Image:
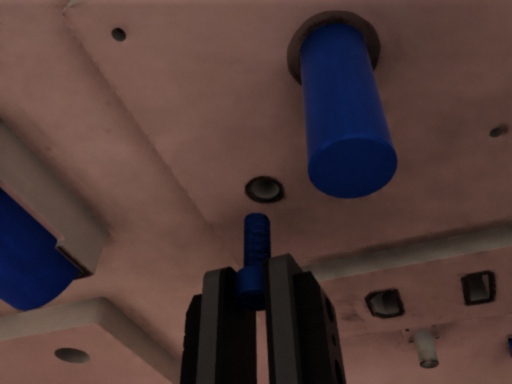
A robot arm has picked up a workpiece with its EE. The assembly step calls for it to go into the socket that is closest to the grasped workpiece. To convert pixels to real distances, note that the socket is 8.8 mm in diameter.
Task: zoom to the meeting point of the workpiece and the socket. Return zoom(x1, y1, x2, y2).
zoom(200, 180, 350, 330)
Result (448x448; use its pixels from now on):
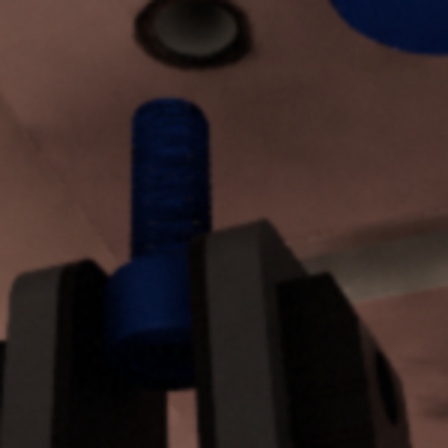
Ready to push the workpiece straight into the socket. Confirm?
No. Swing the workpiece's rear end 2° left and 3° closer to the camera, pivoting on its leading end. Move the workpiece 2.3 mm right and 6.8 mm closer to the camera. Then push it straight in.
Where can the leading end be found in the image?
(170, 120)
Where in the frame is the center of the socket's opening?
(195, 31)
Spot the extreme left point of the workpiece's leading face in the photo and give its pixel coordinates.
(131, 120)
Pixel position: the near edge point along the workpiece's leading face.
(171, 96)
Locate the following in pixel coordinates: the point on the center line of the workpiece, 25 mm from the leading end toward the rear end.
(171, 332)
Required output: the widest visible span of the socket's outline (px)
83 px
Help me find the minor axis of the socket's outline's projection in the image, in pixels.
58 px
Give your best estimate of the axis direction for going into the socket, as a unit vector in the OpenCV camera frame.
[0.03, -0.72, 0.70]
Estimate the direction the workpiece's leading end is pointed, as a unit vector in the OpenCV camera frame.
[0.00, -0.75, 0.66]
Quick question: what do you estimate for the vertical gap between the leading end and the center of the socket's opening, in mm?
6.8 mm
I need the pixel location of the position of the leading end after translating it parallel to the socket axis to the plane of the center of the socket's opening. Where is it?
(172, 74)
